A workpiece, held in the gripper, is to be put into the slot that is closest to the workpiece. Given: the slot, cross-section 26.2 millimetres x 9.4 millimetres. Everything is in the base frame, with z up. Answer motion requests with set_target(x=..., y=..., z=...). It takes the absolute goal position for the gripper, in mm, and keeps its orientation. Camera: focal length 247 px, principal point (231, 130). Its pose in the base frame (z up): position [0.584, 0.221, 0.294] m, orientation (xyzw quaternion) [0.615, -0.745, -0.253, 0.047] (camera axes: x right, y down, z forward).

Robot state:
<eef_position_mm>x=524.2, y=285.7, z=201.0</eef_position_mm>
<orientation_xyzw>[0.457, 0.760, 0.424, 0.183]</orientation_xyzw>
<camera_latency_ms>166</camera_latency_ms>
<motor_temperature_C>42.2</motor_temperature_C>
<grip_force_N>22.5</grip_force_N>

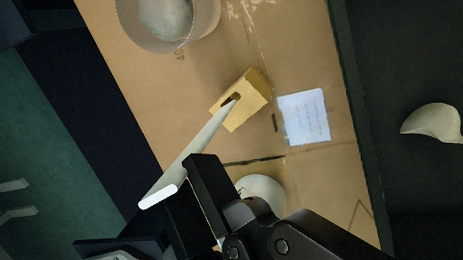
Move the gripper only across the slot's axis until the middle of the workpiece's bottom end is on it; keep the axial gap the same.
set_target(x=521.8, y=288.8, z=201.0)

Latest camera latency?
166 ms
